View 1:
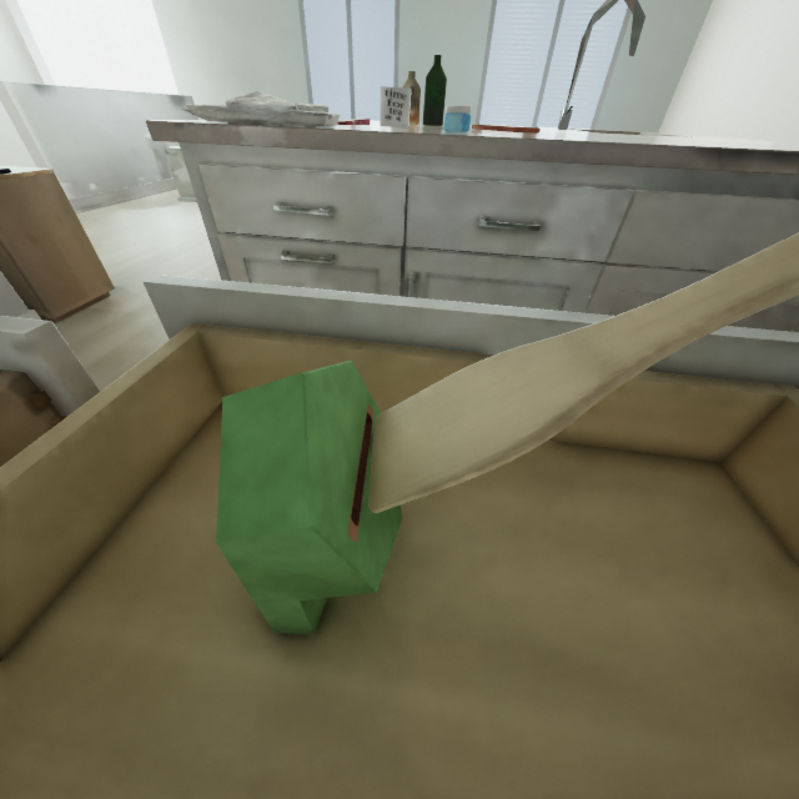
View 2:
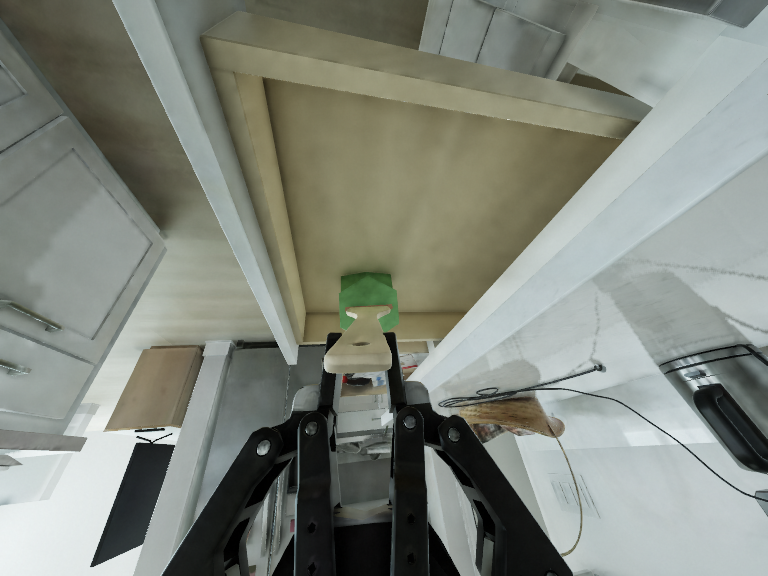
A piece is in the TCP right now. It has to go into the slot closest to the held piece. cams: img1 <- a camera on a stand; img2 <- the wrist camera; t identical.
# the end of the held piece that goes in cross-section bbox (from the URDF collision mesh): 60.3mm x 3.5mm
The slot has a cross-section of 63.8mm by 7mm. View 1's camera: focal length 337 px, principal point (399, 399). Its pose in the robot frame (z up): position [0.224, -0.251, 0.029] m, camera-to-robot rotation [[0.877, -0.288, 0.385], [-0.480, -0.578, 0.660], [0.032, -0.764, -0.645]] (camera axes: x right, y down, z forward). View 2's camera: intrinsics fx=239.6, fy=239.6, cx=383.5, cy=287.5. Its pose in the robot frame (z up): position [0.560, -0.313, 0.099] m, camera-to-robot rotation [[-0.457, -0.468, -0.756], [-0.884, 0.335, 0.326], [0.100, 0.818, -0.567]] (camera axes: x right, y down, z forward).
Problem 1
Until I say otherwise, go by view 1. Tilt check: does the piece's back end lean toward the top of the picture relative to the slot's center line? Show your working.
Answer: Leading end at (372, 459)
50 mm back along its center line: (468, 415)
If it were straight, that would be at (477, 436)
The difference has a component of 21.7 px toward the top of the picture
At about 2.35 px/mm, that's 21.7 / 2.35 = 9.2 mm
Its back end leans asin(9.2 / 50) = 11° that way, so its leading end points toward the bottom of the picture
Answer: Yes
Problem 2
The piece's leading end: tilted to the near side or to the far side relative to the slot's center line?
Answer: Far side
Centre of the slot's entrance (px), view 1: (363, 461)
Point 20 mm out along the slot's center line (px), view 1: (403, 452)
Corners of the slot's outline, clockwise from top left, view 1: (367, 410), (372, 419), (358, 528), (350, 519)
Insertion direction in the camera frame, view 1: [-0.94, 0.25, 0.25]
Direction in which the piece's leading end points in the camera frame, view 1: [-0.84, 0.43, 0.32]
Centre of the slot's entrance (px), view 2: (369, 308)
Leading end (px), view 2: (369, 307)
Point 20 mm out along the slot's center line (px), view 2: (369, 306)
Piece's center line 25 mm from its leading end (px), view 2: (368, 308)
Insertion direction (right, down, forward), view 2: [-0.09, 0.22, 0.97]
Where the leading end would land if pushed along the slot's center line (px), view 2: (368, 307)
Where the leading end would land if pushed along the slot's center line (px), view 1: (363, 461)
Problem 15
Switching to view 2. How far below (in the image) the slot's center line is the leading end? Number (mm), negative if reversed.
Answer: -0.3
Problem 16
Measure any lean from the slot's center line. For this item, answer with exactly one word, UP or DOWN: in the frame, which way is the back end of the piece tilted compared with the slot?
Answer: DOWN
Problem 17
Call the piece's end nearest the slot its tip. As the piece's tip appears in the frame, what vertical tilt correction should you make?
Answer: Tip tilted down
